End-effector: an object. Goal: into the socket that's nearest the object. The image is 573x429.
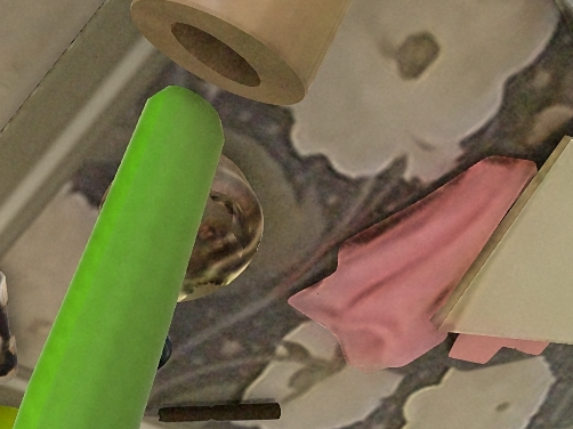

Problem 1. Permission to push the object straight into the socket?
No. Tilt the object's rear end 7° left and 17° farther from the camera, pivoting on its leading end. Shift the object 5.6 mm closer to the camera. Then push it straight in.
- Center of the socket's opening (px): [216, 56]
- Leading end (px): [192, 107]
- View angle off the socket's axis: 72°
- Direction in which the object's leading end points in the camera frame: [0.28, -0.85, 0.45]
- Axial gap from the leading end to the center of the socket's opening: 7.7 mm
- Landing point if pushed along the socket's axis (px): [213, 66]
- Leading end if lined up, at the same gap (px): [194, 99]
